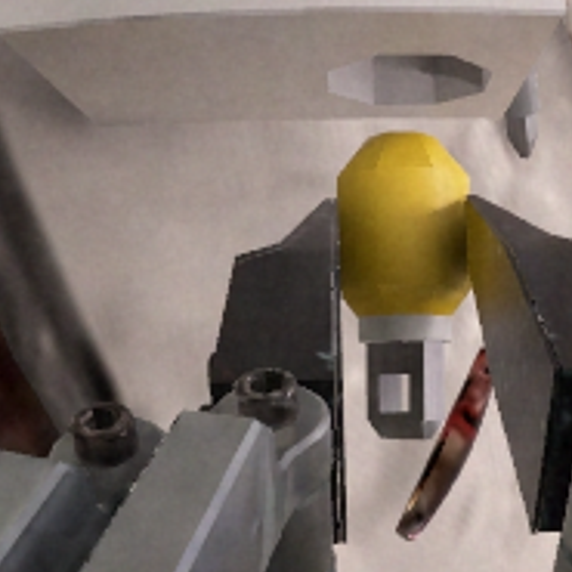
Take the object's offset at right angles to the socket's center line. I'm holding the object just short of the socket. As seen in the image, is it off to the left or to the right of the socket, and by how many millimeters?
To the left, 1.6 mm
